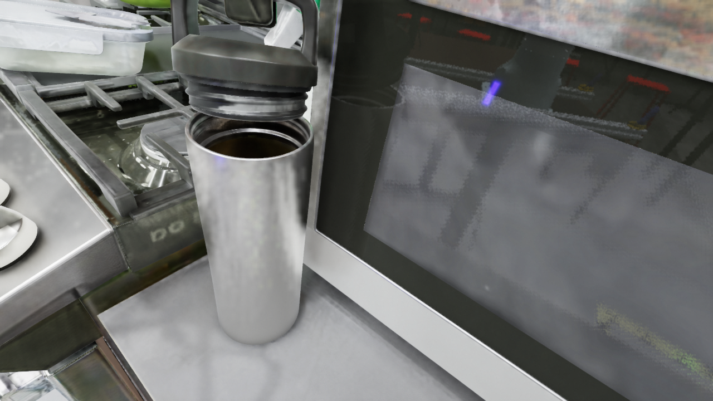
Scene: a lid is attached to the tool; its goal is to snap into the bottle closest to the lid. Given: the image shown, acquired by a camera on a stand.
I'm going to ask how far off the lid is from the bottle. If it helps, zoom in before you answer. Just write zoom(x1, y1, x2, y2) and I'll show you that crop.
zoom(110, 0, 370, 260)
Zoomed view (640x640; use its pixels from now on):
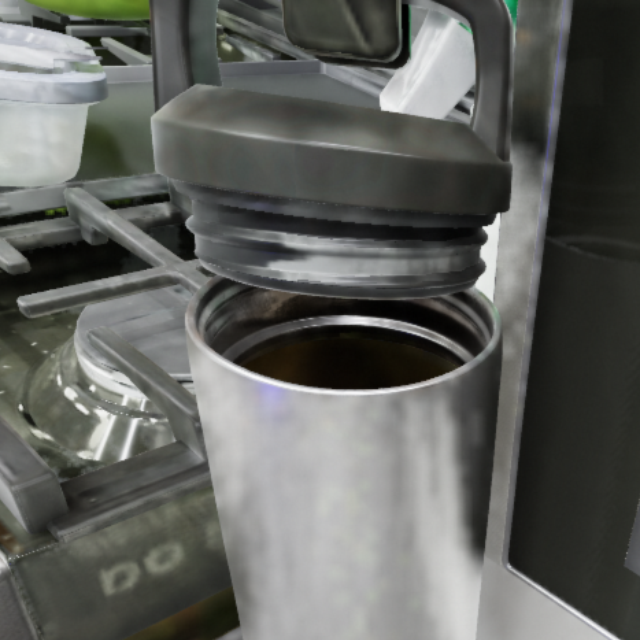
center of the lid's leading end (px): [345, 273]
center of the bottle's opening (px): [351, 312]
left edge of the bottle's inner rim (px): [192, 308]
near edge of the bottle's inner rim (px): [355, 389]
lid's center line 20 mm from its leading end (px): [344, 184]
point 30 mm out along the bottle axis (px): [345, 189]
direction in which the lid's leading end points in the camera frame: [-0.12, 0.91, 0.41]
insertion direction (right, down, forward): [-0.16, 0.77, 0.62]
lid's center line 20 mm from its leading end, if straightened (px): [341, 189]
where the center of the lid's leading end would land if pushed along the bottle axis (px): [347, 311]
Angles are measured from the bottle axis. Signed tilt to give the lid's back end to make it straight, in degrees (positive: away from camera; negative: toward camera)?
-14.5°
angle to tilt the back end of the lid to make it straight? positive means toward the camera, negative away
+14.5°
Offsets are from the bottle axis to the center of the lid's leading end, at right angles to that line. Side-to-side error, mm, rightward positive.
-0.9 mm
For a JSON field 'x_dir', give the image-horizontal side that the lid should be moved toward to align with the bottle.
right
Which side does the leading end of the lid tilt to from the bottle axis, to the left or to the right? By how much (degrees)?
1.9° left
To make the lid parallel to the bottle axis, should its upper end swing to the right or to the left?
left
